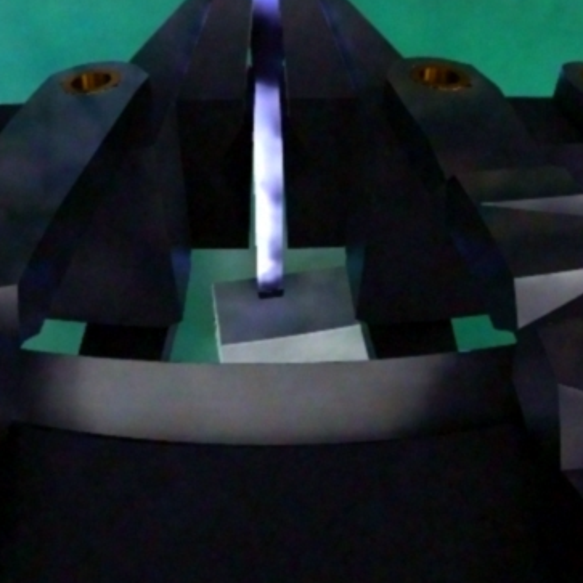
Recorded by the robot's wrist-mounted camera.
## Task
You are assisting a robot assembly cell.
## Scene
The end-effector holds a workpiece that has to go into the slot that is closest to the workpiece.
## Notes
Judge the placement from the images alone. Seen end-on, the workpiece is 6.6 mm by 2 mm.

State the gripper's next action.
Twist the workpiece 10 degrees counterclockwise, as seen from its back end. Shift the workpiece 1.8 mm to the near side. Then guide it straight in.
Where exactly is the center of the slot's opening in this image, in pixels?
(271, 294)
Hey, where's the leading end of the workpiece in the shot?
(270, 285)
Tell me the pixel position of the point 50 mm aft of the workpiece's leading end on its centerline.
(267, 128)
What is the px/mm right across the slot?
3.6
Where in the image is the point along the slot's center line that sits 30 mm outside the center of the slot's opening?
(272, 209)
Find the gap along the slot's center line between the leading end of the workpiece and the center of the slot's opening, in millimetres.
1.6 mm
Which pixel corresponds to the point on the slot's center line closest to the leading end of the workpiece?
(271, 290)
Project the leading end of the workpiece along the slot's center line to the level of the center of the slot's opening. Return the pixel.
(270, 289)
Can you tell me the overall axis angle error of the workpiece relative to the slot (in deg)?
1 degree
